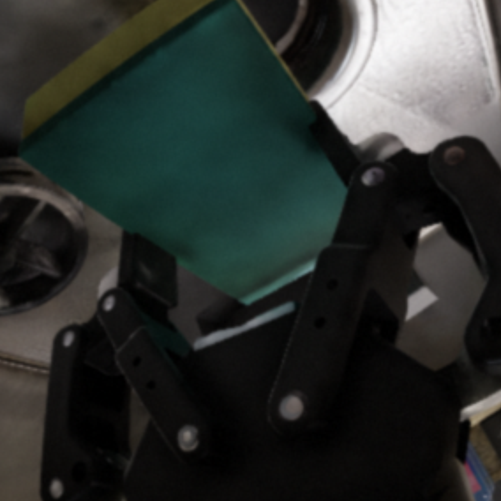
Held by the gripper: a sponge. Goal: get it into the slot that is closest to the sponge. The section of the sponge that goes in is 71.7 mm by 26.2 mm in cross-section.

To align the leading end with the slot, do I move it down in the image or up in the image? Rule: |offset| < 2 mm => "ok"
down
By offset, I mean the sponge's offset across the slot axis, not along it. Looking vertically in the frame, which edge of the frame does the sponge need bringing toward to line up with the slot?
The bottom edge
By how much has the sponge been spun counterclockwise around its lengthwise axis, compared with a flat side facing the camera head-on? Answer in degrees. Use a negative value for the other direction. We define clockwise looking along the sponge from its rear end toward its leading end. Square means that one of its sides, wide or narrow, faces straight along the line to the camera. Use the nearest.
-19
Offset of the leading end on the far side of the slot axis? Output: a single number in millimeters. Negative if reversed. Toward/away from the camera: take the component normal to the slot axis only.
-11
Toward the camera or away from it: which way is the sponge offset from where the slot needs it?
Toward
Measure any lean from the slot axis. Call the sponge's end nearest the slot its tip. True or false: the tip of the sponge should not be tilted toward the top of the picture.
False
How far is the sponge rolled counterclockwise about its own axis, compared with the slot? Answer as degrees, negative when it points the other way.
-4
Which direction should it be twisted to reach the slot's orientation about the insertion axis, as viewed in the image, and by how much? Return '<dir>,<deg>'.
counterclockwise,4
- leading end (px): (306, 245)
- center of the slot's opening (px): (261, 301)
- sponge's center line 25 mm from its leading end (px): (281, 221)
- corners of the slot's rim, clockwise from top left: (194, 315), (313, 234), (339, 282), (212, 363)
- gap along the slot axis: 6 mm
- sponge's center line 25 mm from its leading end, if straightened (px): (280, 227)
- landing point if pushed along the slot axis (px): (312, 249)
